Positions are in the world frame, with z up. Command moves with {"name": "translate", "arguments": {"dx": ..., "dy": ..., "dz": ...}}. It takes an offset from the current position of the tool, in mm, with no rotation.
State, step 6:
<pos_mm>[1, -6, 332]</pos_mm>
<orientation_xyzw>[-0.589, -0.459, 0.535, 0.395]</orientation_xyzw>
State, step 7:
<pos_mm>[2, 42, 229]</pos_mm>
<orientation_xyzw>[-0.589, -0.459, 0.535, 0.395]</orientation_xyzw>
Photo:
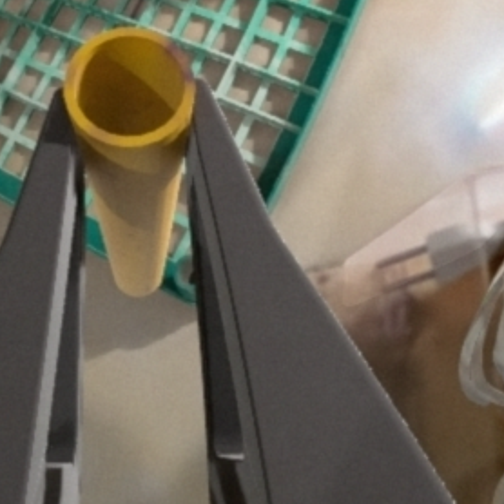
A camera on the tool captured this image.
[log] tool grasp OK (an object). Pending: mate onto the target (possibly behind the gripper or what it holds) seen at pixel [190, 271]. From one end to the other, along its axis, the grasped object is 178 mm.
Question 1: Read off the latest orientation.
[-0.589, -0.459, 0.535, 0.395]

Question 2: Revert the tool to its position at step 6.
{"name": "translate", "arguments": {"dx": -1, "dy": -48, "dz": 103}}
